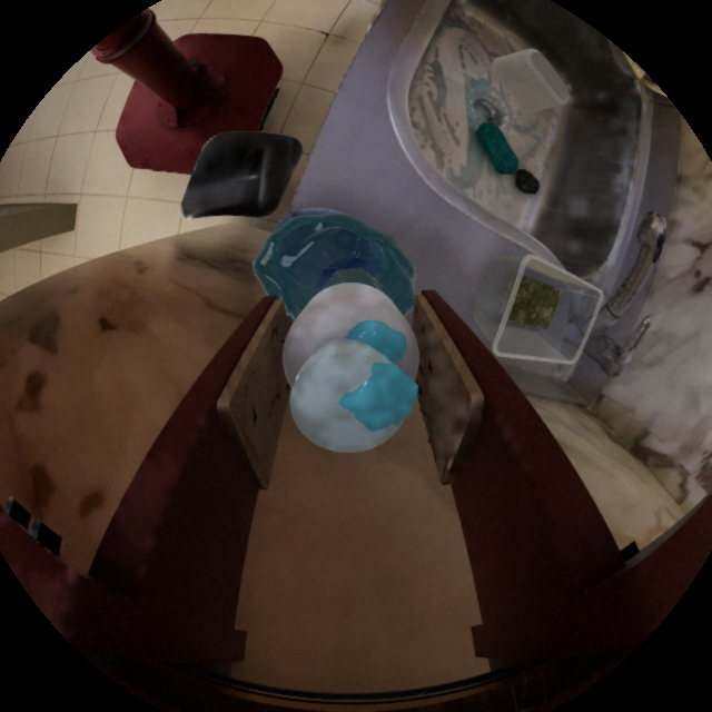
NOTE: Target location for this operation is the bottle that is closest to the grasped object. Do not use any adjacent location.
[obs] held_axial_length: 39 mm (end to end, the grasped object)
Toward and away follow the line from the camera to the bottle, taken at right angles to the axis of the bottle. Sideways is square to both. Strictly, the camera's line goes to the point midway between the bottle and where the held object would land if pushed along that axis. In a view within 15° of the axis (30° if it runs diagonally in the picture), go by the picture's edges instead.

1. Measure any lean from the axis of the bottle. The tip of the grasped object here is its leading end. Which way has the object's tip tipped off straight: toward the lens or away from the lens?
Away from the lens, by 12°.

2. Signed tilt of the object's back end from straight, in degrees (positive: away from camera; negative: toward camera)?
-12°

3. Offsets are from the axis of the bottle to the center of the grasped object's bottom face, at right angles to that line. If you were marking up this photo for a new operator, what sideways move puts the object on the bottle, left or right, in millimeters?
Right, 6.1 mm

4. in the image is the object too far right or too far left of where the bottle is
too far left

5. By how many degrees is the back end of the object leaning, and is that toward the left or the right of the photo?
6°, toward the left.

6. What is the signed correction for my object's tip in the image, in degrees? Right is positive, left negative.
-6°

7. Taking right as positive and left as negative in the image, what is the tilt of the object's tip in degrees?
6°

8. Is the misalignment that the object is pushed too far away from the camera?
No

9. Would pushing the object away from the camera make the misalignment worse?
No
